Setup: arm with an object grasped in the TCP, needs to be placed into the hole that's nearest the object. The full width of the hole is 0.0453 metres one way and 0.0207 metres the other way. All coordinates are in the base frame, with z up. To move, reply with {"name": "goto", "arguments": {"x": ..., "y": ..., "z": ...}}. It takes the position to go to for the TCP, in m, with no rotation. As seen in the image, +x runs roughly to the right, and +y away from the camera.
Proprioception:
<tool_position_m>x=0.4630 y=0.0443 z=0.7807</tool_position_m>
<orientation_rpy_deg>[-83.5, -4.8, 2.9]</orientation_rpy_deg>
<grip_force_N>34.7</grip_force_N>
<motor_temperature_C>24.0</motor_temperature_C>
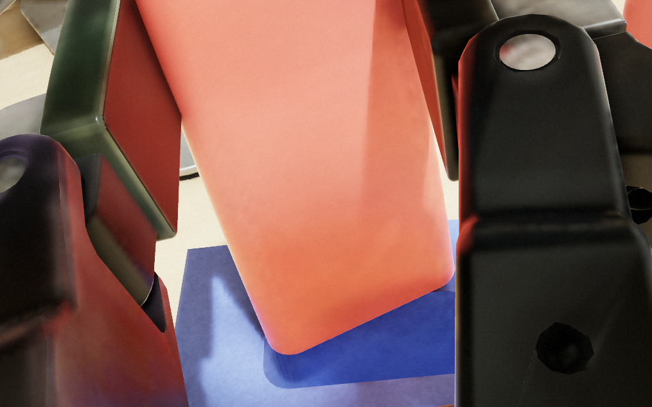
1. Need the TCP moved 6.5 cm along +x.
{"name": "goto", "arguments": {"x": 0.5280, "y": 0.0443, "z": 0.7807}}
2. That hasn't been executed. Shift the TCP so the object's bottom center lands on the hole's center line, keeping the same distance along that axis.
{"name": "goto", "arguments": {"x": 0.4652, "y": 0.0339, "z": 0.7807}}
